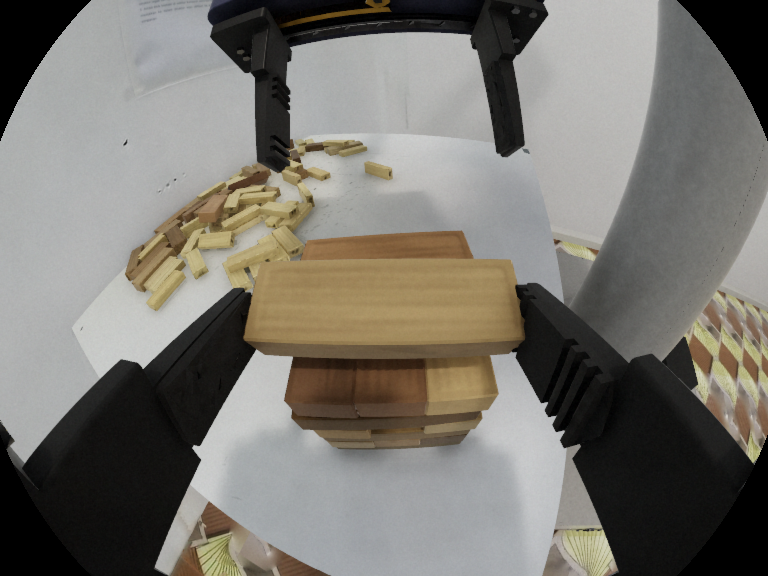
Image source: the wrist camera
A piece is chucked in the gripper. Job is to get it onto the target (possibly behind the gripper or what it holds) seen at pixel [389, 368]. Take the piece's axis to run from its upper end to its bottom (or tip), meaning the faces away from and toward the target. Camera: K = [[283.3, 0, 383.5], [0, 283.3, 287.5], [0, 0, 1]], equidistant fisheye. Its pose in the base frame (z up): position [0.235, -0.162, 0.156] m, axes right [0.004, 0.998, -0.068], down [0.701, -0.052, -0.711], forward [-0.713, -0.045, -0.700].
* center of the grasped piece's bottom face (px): [385, 319]
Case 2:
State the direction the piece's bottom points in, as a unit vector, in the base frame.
[-0.29, -0.04, -0.96]
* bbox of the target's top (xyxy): [352, 337, 429, 403]
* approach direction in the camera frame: [0.07, 0.71, 0.70]
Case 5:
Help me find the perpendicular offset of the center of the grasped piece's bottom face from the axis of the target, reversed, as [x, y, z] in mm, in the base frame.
[4.5, 0.0, 0.0]
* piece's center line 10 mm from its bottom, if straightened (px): [383, 293]
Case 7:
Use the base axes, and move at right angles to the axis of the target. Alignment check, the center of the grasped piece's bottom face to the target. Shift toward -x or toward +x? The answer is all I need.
+x
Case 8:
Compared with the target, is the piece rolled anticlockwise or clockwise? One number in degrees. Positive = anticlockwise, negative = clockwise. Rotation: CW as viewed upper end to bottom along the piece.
-1.3
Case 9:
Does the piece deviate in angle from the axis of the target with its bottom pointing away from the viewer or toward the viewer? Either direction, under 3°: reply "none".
away
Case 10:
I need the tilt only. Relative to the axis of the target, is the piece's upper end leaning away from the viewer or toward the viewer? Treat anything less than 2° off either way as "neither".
toward
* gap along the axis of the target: 19.0 mm
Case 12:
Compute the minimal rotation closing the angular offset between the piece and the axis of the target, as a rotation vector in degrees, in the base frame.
[2, -17, 0]
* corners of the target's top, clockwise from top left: [356, 340], [422, 337], [429, 400], [352, 403]
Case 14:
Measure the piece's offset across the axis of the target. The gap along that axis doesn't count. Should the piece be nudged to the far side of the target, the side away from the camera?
No
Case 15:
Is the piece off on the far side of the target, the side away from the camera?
Yes
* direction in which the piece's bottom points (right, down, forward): [0.03, 0.48, 0.88]
